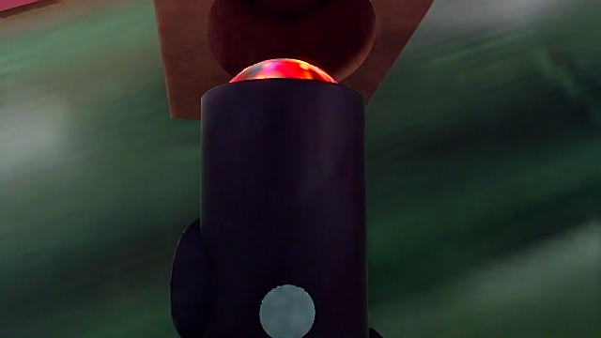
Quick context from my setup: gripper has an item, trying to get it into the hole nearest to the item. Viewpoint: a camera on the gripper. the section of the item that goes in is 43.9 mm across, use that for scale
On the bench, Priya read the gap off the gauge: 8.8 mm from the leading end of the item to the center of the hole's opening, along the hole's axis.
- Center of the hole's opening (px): (292, 41)
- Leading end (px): (283, 63)
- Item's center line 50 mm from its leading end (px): (284, 246)
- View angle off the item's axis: 71 deg
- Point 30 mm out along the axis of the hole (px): (297, 129)
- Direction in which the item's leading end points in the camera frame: [-0.01, -1.00, 0.05]
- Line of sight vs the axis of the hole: 44 deg
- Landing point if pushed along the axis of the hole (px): (282, 40)

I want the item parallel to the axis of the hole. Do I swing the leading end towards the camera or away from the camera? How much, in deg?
Away, 23 deg

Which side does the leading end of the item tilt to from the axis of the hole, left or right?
Right
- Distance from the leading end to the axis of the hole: 3 mm
